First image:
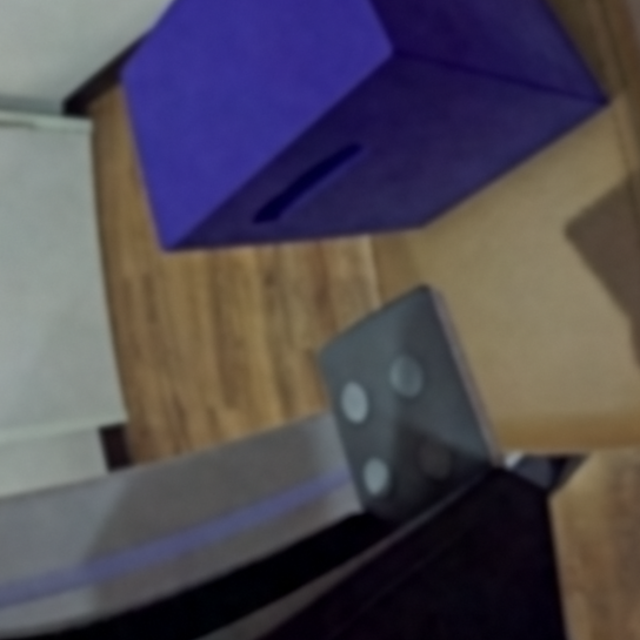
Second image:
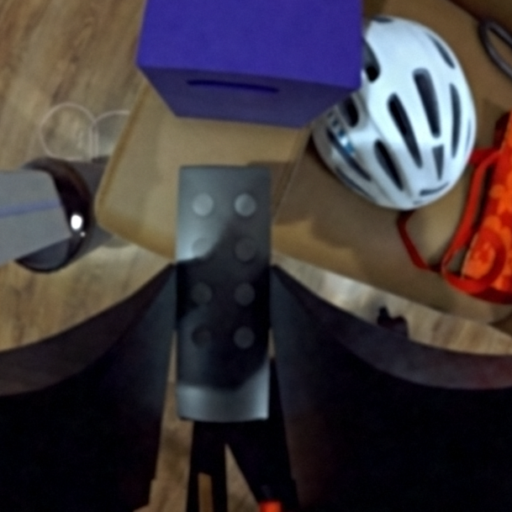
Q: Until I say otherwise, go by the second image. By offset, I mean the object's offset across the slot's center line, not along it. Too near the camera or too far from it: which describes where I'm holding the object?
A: Too far from it.

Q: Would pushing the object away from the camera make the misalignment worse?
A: Yes

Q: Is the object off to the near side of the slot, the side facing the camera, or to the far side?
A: far

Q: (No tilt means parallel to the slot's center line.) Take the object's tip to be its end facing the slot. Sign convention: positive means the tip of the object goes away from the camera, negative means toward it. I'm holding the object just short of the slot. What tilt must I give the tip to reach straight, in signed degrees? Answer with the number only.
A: -11.7

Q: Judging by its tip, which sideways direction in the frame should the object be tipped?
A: Right

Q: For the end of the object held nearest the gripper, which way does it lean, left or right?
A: right

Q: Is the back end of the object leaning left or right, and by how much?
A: Right, 4.4°
